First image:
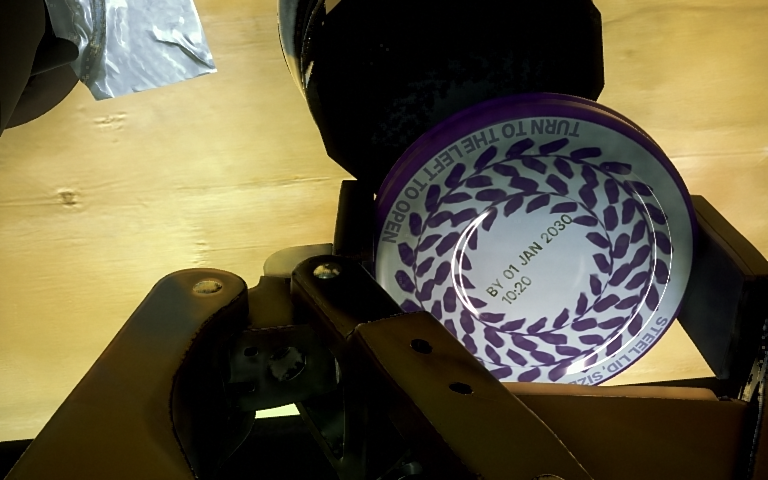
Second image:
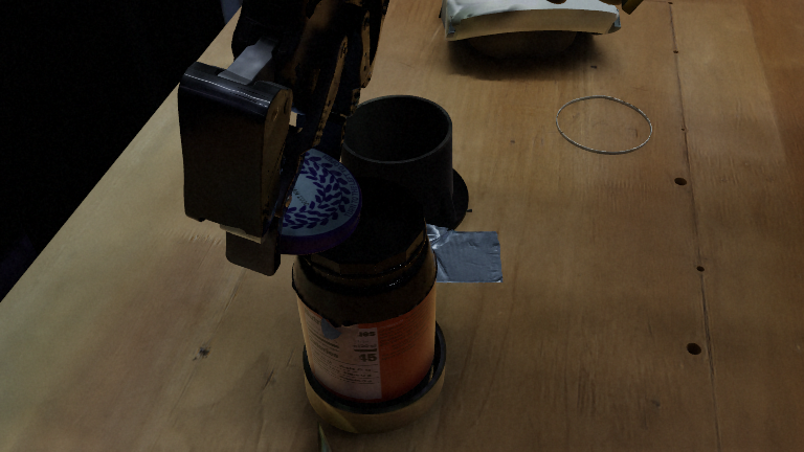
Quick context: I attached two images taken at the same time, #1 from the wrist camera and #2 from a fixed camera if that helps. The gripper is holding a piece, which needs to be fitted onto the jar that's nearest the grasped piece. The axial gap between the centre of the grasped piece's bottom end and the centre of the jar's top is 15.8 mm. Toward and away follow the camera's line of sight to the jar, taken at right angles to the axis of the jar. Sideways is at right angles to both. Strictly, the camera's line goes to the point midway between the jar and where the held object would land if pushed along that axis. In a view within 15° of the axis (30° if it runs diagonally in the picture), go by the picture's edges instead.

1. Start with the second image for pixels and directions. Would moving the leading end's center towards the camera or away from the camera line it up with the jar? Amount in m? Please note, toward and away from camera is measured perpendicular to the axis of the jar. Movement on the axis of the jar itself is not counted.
away, 0.0003 m

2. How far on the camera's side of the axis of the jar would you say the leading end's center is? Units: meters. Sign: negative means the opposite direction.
0.0003

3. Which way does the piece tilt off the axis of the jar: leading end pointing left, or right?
left

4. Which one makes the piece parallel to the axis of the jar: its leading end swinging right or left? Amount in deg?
right, 15°
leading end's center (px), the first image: (525, 249)
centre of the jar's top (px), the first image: (458, 87)
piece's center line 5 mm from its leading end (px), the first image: (529, 260)
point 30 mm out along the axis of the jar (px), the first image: (490, 171)
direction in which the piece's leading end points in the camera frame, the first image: [0.00, -0.42, 0.91]
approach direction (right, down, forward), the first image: [-0.10, -0.62, 0.78]
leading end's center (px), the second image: (286, 201)
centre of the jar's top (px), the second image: (360, 217)
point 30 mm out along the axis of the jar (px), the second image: (356, 168)
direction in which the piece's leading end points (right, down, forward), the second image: [-0.24, 0.72, 0.66]
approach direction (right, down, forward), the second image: [0.02, 0.71, 0.70]
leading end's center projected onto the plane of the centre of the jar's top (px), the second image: (291, 227)
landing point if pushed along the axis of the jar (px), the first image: (507, 205)
